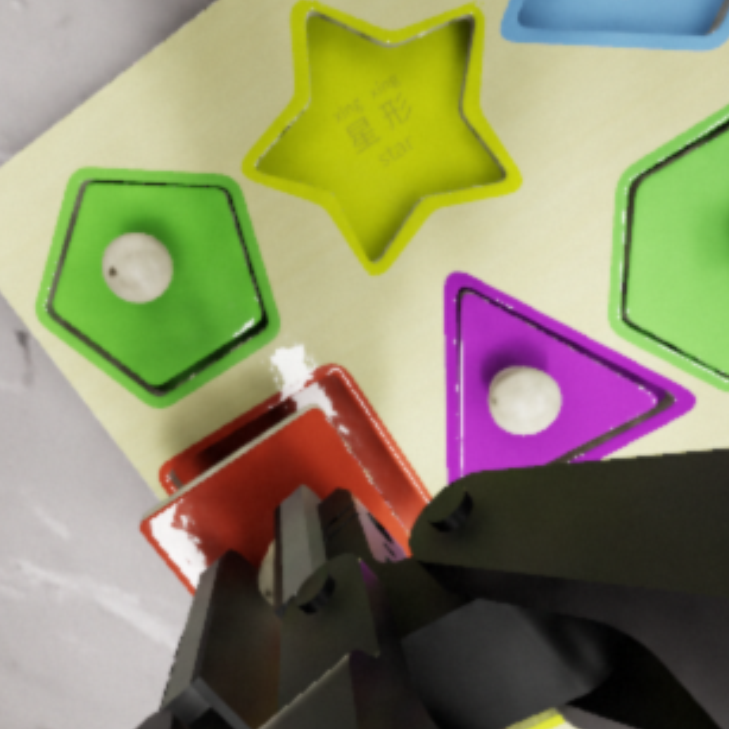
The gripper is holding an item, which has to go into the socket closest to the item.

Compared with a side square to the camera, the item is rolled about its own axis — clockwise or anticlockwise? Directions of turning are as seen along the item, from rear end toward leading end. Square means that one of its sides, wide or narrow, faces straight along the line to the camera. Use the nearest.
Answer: anticlockwise
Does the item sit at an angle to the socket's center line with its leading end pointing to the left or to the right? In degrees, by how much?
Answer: 9.3° left
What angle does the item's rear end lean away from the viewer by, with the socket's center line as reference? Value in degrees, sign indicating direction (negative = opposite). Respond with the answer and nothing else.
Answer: -3.0
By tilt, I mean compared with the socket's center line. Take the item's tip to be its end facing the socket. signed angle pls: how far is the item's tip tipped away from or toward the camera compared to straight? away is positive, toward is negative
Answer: +3.0°
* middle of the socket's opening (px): (303, 503)
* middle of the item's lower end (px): (285, 536)
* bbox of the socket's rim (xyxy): [163, 369, 444, 624]
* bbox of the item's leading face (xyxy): [137, 398, 423, 663]
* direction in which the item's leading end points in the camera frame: [-0.11, -0.19, 0.98]
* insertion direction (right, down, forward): [0.06, -0.23, 0.97]
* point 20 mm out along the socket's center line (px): (298, 560)
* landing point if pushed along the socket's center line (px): (289, 507)
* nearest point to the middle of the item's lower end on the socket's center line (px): (301, 532)
